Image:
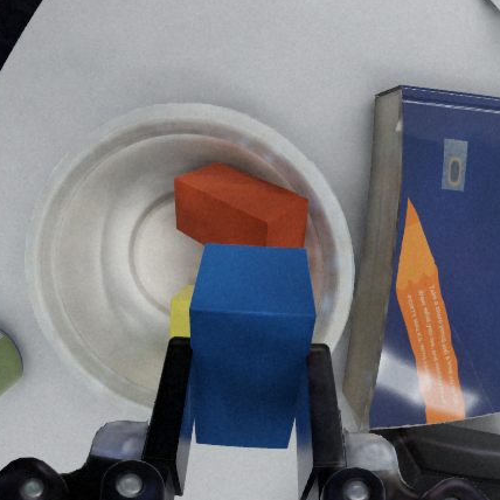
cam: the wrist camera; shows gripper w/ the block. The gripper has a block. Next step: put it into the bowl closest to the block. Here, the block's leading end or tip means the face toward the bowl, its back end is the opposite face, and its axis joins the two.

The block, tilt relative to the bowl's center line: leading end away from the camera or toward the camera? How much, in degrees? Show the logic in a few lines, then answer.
If it were straight, the block would be seen about 20° from end-on
It's seen about 42° from end-on
Its back end leans 42 - 20 = 22° away from the camera, so its leading end points toward the camera
Answer: toward, 22°
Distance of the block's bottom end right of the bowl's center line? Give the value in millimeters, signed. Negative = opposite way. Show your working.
Leading end at (250, 322), bowl at (180, 279)
Gap along the axis ≈ 47.9 mm
Pushed straight in, it lands at (250, 285)
Its miss has a component of 68.8 px right
Scale that way ≈ 2.3 px/mm
Offset = 68.8 / 2.3 = 29.9 mm
Answer: 29.9
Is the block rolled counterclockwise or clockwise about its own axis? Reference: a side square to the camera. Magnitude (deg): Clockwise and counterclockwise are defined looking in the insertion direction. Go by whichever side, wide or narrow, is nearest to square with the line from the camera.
clockwise, 1°
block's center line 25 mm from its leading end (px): (247, 380)
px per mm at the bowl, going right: 2.3
